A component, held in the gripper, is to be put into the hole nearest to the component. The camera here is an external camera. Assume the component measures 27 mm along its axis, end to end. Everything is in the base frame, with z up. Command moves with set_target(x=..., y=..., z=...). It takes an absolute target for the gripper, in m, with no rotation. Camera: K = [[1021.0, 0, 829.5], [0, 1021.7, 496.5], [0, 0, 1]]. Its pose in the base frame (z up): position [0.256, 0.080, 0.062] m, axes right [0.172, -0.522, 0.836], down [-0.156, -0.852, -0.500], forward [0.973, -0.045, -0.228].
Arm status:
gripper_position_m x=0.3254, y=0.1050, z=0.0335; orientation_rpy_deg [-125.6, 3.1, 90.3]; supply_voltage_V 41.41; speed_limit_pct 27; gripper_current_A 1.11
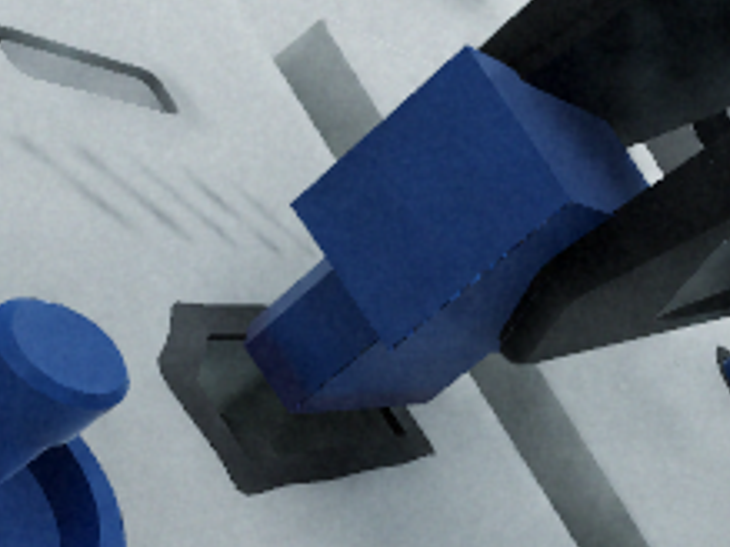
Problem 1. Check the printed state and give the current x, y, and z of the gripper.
x=0.3254, y=0.1050, z=0.0335
